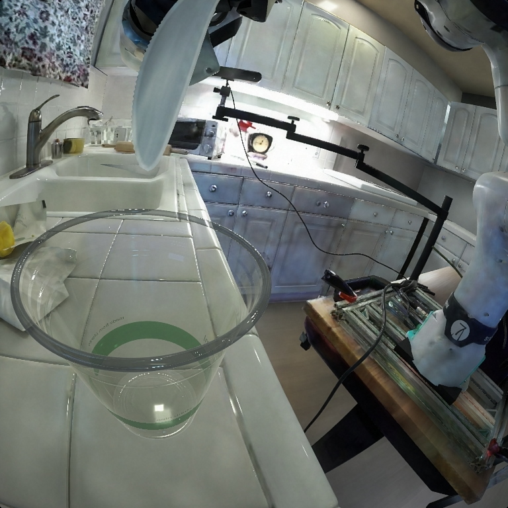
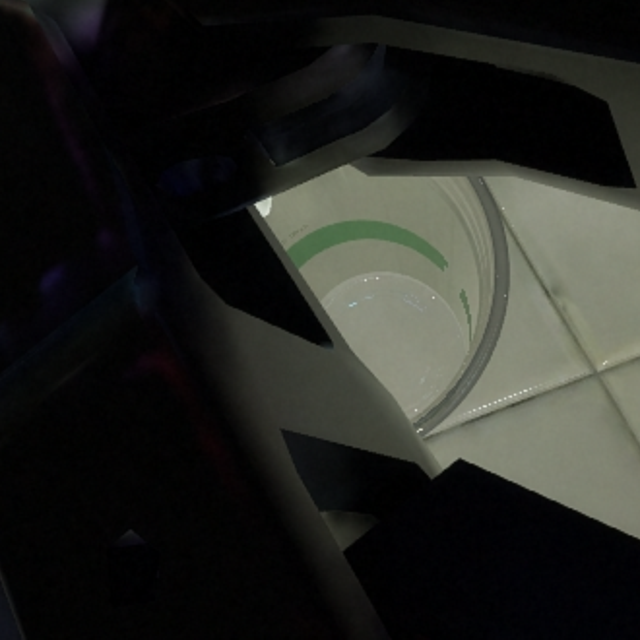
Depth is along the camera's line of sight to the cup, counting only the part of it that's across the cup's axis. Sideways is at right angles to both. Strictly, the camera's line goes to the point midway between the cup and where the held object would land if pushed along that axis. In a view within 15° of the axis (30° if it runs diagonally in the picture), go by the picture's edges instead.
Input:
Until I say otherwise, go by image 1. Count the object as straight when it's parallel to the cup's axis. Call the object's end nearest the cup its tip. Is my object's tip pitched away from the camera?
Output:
No.
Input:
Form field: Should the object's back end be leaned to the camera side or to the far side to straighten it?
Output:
The back end should be leaned 4.6° to the camera side.
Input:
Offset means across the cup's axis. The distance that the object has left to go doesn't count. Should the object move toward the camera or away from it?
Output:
away
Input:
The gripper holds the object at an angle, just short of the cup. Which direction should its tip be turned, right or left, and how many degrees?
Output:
Right, 6.5 degrees
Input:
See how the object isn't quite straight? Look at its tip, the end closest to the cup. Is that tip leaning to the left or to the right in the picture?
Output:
Left
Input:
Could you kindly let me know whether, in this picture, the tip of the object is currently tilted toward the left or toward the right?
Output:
The tip is tilted toward the left.
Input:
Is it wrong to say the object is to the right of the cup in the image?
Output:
No
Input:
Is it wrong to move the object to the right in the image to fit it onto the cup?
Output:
Yes
